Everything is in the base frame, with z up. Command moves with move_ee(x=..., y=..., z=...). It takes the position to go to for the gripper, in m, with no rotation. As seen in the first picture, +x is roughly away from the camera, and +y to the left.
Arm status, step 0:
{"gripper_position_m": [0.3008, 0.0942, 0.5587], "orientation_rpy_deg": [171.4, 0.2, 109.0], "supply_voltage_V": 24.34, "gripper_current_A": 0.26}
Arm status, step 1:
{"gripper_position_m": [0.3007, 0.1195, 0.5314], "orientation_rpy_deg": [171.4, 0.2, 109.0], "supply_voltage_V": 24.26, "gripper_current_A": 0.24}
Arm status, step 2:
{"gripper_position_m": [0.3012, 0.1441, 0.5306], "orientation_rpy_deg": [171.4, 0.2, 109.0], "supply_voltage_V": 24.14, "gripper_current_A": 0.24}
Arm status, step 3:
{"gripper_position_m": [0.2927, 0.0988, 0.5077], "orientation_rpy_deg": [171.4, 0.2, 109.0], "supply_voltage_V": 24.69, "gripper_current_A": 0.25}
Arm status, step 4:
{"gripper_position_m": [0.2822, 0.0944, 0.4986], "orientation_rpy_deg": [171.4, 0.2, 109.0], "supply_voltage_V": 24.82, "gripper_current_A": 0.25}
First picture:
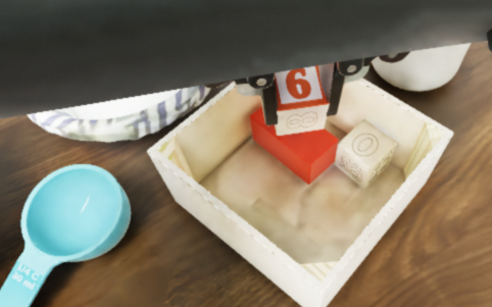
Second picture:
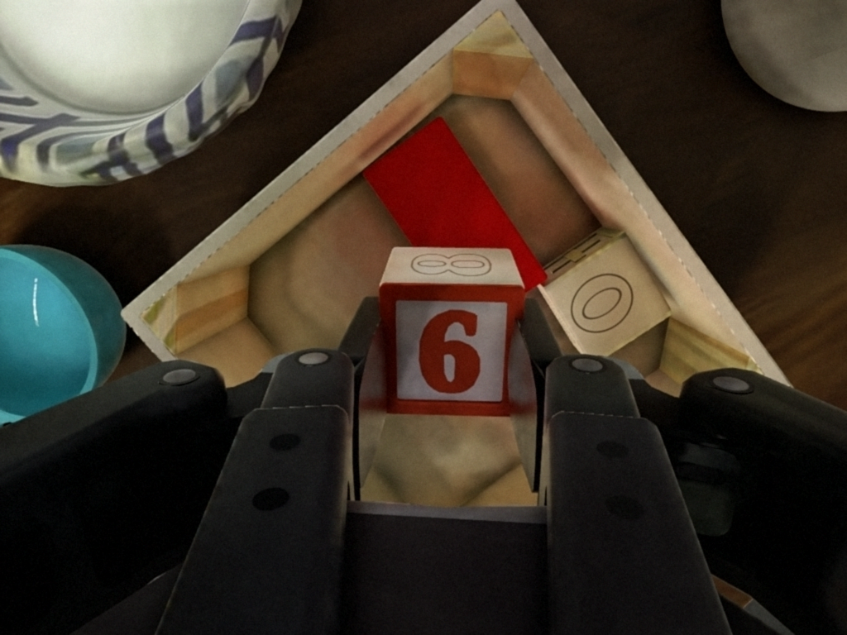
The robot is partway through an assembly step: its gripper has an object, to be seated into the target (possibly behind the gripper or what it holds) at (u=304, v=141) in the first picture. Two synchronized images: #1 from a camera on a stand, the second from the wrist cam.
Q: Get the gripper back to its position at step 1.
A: move_ee(x=0.3007, y=0.1195, z=0.5314)
